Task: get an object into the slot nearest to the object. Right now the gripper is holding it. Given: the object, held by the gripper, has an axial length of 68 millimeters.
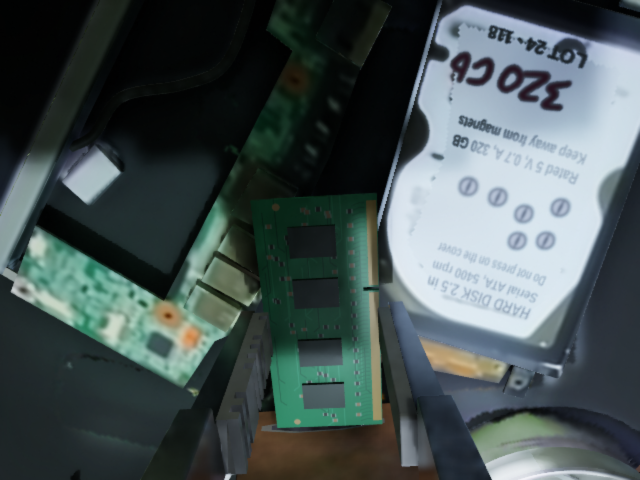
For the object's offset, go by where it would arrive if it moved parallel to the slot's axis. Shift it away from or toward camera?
Away
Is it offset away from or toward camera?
Toward
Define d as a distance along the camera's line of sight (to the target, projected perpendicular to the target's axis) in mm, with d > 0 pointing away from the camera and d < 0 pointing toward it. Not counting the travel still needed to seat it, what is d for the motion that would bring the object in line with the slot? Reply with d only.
5
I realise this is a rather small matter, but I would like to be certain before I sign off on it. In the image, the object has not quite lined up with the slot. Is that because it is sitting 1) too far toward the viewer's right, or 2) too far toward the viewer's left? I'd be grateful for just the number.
1
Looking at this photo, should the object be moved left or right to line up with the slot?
It should be moved left.
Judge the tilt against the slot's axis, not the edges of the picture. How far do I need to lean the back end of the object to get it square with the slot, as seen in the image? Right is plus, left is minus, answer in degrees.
-4.0°
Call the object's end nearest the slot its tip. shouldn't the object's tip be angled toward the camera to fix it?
no
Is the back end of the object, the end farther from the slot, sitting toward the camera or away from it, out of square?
Away from it
